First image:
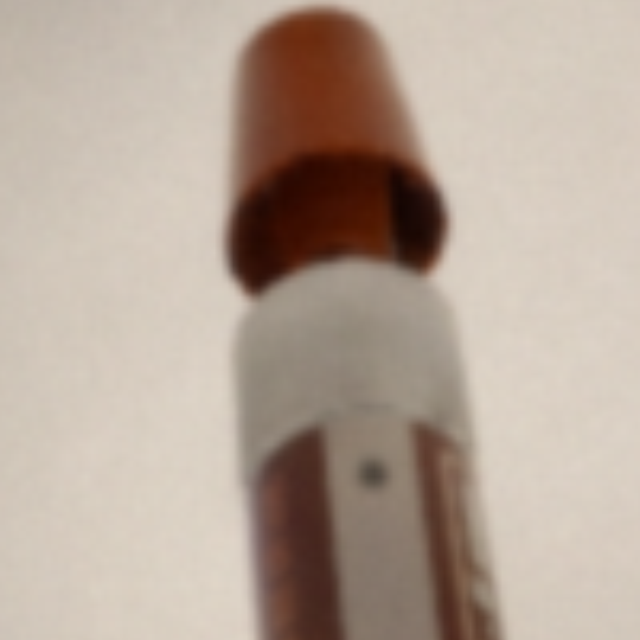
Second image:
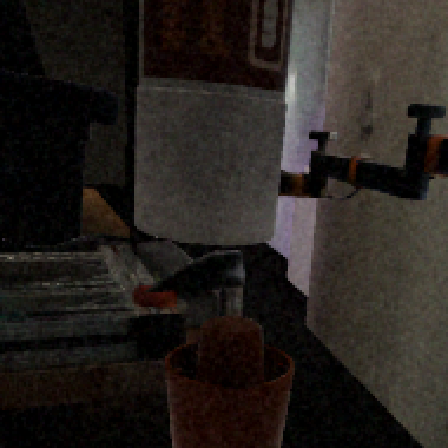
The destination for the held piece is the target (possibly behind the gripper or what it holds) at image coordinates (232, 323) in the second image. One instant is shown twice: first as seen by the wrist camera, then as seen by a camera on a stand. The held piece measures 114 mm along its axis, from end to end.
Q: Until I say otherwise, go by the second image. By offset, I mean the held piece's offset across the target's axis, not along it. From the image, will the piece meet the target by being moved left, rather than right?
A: No
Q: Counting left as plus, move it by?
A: -4.0 mm
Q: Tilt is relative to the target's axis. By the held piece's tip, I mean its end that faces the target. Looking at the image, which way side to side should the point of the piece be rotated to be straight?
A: Right
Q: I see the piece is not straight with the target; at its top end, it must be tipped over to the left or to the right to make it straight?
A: It must be tipped to the left.
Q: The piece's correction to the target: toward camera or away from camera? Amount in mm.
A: Away from camera, 1.6 mm.
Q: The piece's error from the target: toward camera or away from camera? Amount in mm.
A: Toward camera, 1.6 mm.
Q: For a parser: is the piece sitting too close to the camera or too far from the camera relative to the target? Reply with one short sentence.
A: It is too close to the camera.
